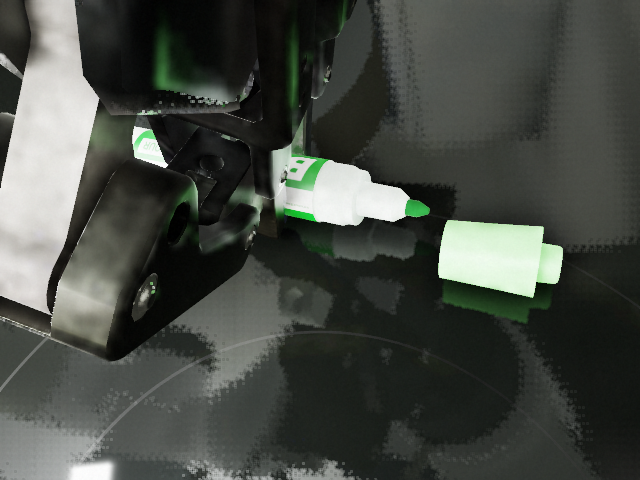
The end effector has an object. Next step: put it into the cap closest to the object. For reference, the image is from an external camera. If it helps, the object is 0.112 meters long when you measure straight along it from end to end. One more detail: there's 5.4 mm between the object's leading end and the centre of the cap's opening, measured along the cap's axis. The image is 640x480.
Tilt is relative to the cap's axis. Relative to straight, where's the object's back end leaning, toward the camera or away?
It's leaning away from the camera.
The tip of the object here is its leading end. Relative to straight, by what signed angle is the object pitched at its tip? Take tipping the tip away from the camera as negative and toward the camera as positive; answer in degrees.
+2°
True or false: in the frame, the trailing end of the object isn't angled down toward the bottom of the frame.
True
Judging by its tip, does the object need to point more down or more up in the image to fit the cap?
up
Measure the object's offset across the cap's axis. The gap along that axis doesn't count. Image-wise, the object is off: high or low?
High
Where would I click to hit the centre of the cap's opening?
(444, 248)
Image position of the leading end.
(429, 211)
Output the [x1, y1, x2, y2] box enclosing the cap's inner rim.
[439, 223, 448, 274]
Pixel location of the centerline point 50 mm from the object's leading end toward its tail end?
(264, 179)
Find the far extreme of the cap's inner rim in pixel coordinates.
(447, 248)
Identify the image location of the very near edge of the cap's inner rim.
(440, 249)
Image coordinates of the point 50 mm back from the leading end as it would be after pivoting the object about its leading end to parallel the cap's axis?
(259, 190)
